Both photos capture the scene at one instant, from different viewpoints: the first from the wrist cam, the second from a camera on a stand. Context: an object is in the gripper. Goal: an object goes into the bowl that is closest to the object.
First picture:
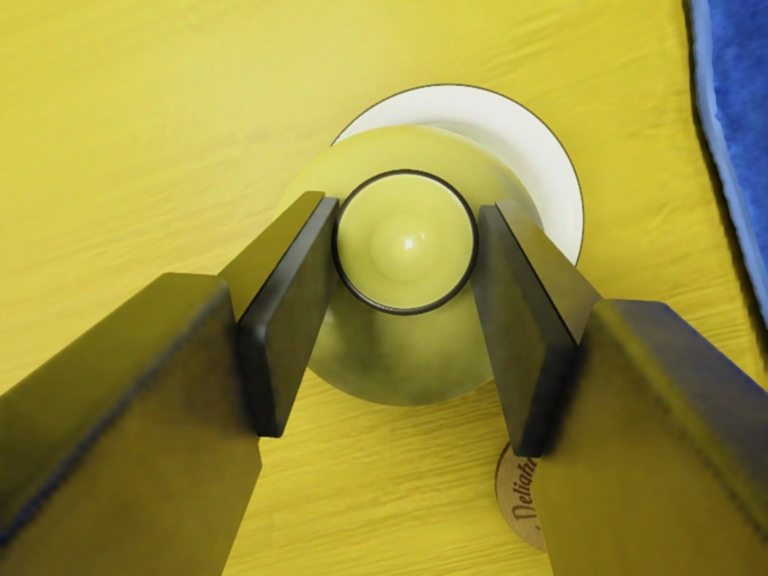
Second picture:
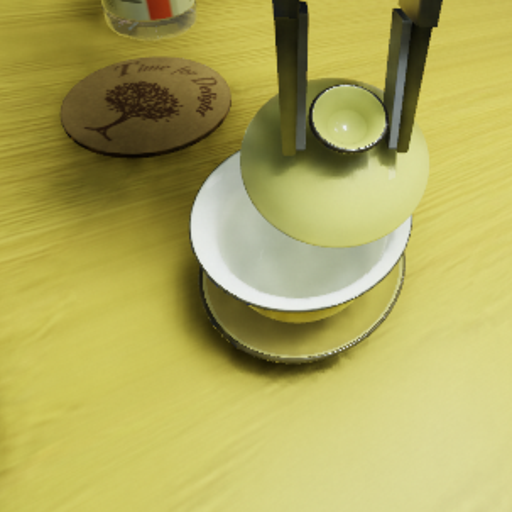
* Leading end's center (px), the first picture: (404, 262)
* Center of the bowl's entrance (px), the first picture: (442, 235)
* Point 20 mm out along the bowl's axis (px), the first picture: (449, 241)
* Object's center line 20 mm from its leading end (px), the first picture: (404, 251)
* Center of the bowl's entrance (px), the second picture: (307, 206)
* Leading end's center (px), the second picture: (339, 155)
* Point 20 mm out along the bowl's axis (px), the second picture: (309, 176)
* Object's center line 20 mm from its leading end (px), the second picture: (345, 132)
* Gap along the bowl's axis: 25.4 mm
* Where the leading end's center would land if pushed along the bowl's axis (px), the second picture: (335, 194)
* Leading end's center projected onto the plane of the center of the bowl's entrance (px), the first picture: (404, 250)

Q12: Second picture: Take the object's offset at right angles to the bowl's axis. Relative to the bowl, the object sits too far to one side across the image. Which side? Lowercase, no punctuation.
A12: right

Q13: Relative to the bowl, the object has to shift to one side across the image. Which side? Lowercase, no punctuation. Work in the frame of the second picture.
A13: left

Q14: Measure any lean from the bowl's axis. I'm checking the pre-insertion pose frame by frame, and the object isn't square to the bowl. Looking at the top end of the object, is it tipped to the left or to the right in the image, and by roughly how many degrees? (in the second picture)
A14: To the right, about 2.9°

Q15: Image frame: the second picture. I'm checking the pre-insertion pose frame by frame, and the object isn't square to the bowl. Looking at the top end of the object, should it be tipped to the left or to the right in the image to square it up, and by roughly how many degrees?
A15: To the left, about 2.9°

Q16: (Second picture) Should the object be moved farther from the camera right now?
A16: No

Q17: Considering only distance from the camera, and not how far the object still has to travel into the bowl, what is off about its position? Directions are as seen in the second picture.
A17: It is too far from the camera

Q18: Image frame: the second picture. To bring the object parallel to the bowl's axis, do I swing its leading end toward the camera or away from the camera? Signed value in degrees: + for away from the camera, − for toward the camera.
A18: -16.6
